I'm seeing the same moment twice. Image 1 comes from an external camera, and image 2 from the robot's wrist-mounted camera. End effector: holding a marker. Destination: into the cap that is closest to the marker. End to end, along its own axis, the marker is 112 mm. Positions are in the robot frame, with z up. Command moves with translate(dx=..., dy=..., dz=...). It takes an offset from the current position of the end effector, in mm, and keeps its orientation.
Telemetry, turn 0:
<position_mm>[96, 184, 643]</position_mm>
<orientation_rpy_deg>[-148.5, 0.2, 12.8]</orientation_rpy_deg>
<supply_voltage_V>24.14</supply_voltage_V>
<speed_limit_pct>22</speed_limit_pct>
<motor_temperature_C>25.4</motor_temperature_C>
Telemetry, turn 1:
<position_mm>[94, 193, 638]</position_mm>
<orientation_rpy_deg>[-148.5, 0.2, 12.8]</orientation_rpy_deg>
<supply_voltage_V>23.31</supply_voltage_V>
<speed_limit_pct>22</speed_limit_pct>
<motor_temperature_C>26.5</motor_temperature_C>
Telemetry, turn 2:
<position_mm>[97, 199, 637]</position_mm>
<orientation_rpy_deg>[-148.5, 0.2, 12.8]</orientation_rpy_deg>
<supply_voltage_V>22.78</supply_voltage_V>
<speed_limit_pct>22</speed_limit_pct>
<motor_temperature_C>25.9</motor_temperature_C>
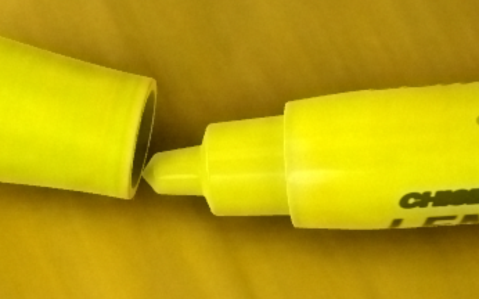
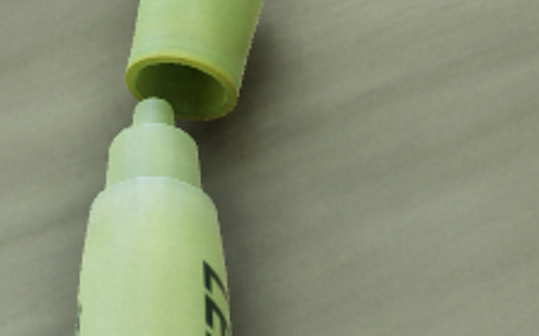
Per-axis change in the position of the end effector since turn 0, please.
[1, 15, -6]

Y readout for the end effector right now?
199 mm

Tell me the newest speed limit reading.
22%
